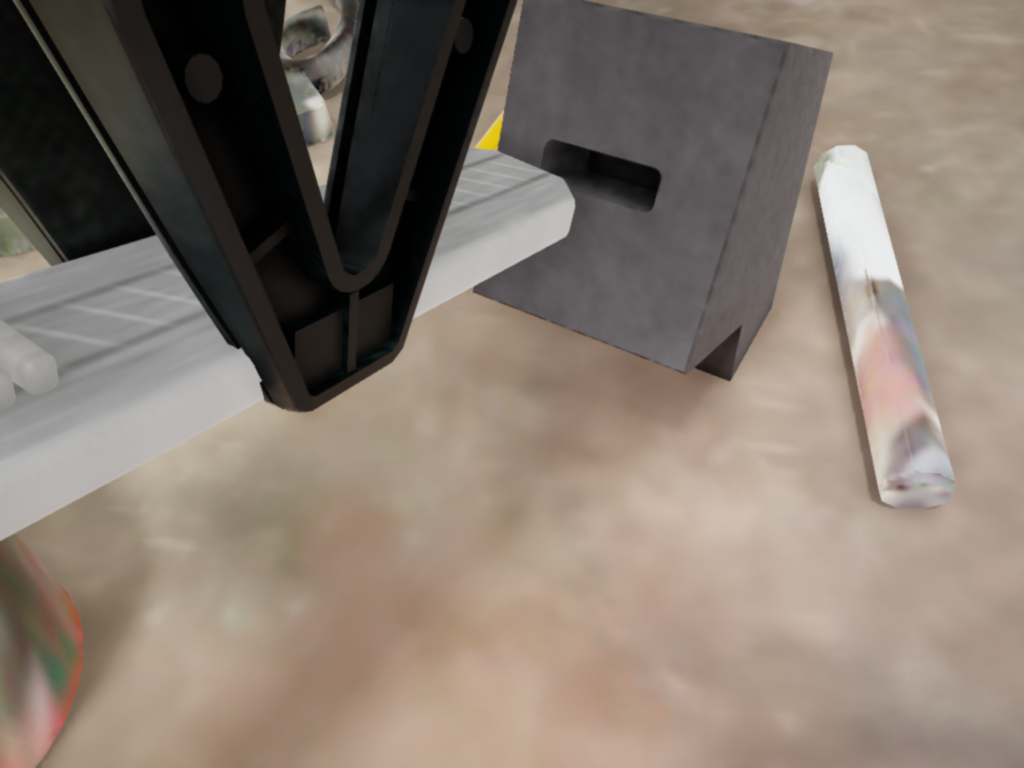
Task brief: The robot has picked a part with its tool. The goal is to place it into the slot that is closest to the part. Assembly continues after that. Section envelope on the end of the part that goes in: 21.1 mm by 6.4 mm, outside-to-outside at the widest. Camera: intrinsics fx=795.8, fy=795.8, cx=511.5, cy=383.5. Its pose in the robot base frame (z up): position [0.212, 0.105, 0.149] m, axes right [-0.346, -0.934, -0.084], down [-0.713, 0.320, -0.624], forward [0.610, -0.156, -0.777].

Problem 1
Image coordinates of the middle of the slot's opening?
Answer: (597,175)
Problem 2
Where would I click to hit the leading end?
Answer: (527,183)
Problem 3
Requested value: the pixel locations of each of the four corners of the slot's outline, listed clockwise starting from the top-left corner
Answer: (546,137), (663,170), (651,214), (538,179)
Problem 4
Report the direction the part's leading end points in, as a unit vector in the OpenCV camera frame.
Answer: [0.54, -0.40, 0.74]
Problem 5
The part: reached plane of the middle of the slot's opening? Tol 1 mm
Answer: no
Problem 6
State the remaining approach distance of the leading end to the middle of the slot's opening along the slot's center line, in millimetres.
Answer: 28 mm
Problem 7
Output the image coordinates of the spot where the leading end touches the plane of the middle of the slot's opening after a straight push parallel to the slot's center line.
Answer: (606,168)
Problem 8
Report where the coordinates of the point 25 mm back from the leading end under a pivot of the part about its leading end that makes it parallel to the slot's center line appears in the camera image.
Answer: (423,203)
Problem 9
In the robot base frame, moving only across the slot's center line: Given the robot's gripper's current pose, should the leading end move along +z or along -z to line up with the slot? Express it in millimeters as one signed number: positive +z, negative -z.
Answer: -1
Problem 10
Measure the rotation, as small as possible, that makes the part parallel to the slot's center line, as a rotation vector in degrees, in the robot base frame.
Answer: [6, 4, 2]
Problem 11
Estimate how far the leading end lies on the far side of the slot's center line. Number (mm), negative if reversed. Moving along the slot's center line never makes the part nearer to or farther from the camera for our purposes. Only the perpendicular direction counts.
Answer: -2
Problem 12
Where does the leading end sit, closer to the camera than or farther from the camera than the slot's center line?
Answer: closer
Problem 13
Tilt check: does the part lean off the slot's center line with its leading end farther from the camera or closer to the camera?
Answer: closer
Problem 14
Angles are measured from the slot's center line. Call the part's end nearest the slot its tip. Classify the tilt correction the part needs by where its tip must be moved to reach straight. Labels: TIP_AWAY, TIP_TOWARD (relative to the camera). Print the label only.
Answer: TIP_AWAY
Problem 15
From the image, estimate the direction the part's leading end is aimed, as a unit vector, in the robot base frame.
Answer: [0.55, -0.75, -0.37]
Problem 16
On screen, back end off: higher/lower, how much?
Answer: Lower, 6°
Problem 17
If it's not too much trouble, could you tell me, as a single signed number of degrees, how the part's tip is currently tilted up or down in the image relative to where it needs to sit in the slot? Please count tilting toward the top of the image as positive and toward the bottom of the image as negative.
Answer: +6°
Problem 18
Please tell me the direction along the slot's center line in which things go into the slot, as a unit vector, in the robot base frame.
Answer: [0.54, -0.69, -0.49]
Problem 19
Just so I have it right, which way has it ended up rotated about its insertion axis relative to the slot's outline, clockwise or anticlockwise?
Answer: Clockwise
